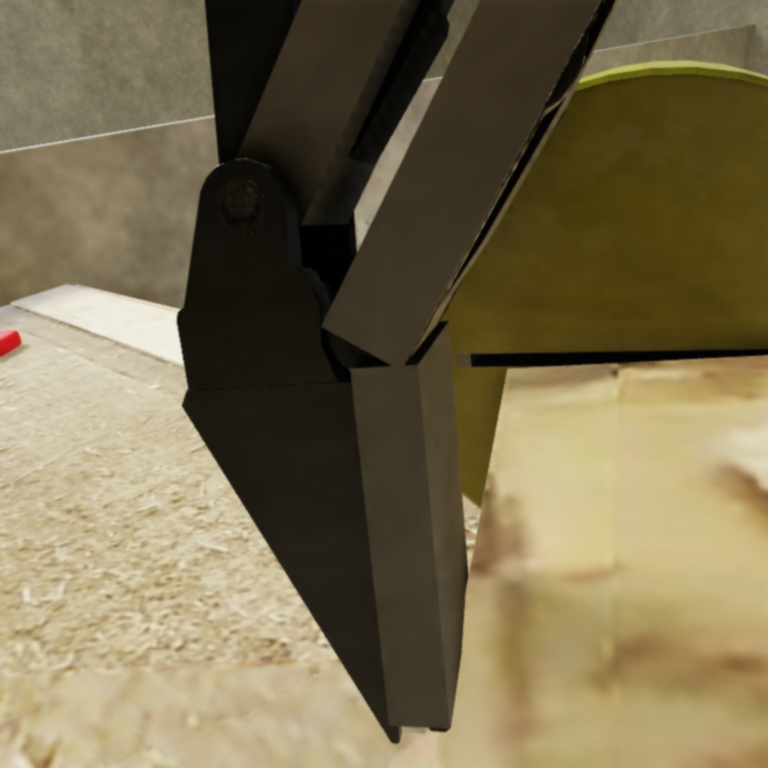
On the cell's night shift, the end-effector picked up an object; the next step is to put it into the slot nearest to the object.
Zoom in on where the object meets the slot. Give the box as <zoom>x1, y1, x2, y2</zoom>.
<zoom>298, 190, 768, 660</zoom>
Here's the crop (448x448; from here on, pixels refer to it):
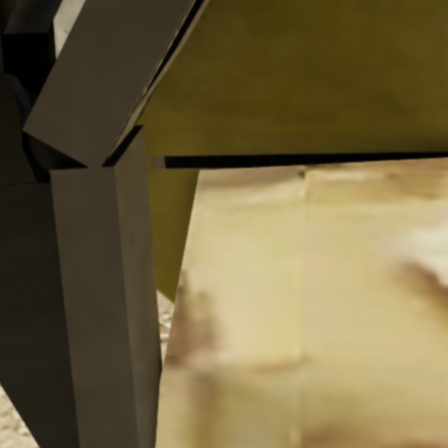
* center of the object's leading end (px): (359, 165)
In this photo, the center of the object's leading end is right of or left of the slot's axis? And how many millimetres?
7 mm right
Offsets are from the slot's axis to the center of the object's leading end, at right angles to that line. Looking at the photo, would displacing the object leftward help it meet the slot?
Yes
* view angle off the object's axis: 31.9 degrees
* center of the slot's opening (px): (320, 160)
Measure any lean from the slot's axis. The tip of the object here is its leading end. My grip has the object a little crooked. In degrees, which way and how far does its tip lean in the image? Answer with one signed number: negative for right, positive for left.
9.2°
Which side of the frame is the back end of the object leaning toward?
Right
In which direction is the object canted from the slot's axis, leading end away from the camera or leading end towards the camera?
towards
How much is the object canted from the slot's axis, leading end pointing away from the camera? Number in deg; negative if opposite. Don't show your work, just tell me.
-6.7
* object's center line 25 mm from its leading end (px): (388, 243)
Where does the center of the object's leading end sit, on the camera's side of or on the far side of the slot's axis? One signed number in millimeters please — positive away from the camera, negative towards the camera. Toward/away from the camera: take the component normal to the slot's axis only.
-2
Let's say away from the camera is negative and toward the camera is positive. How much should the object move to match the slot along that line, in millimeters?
-2 mm
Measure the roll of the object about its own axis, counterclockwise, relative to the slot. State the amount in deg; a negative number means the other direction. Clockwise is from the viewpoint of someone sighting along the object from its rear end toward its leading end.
-1.6
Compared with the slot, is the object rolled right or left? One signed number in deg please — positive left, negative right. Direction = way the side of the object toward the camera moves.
-1.6
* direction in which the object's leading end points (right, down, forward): [0.16, -0.52, 0.84]
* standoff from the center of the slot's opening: 8 mm
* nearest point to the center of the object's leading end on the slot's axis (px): (318, 176)
